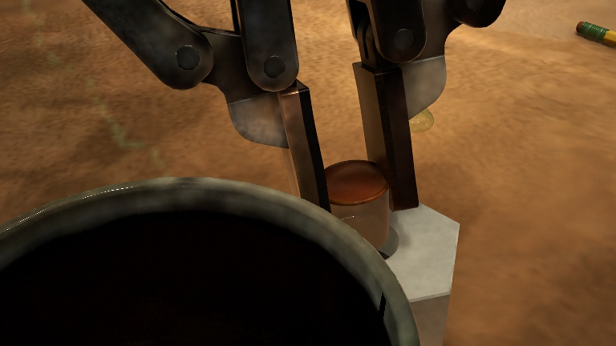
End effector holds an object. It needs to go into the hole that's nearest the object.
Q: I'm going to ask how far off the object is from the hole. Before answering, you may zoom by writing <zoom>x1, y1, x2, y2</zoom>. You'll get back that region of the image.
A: <zoom>290, 150, 430, 290</zoom>
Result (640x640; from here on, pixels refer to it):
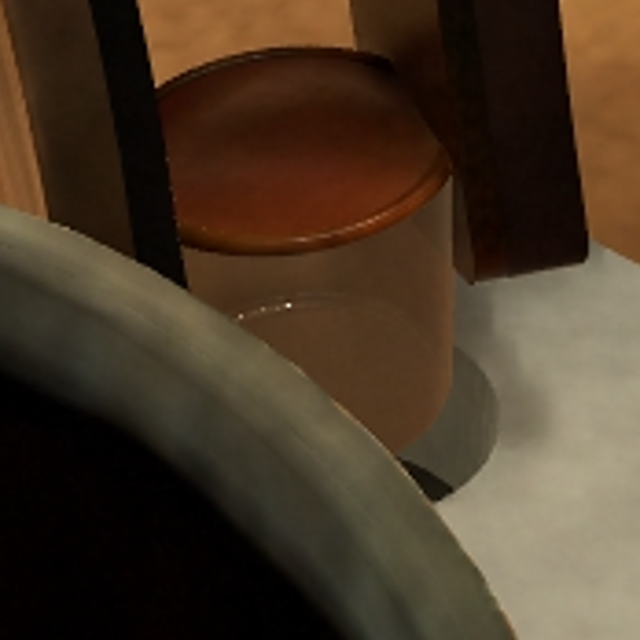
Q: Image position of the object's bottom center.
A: (304, 391)
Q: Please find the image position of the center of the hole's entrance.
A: (337, 411)
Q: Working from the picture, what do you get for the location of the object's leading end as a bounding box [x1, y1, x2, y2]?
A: [157, 300, 453, 489]
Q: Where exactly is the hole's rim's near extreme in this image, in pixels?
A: (333, 522)
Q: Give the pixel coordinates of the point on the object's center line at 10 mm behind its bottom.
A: (291, 260)
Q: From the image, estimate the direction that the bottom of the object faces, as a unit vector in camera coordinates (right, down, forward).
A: [0.11, 0.83, 0.55]
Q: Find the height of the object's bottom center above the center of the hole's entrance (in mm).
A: 2
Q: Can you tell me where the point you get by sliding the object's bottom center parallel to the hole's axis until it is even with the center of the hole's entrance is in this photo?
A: (303, 419)
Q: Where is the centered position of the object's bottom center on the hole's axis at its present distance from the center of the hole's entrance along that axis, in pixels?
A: (339, 383)
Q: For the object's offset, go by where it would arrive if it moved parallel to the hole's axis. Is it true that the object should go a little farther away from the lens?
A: Yes
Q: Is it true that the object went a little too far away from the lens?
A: No
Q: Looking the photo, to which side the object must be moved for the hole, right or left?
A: Right
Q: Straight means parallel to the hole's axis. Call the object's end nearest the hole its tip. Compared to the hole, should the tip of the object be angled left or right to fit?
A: Left.
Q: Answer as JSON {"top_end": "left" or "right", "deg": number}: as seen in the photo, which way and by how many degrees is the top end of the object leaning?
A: {"top_end": "left", "deg": 6.0}
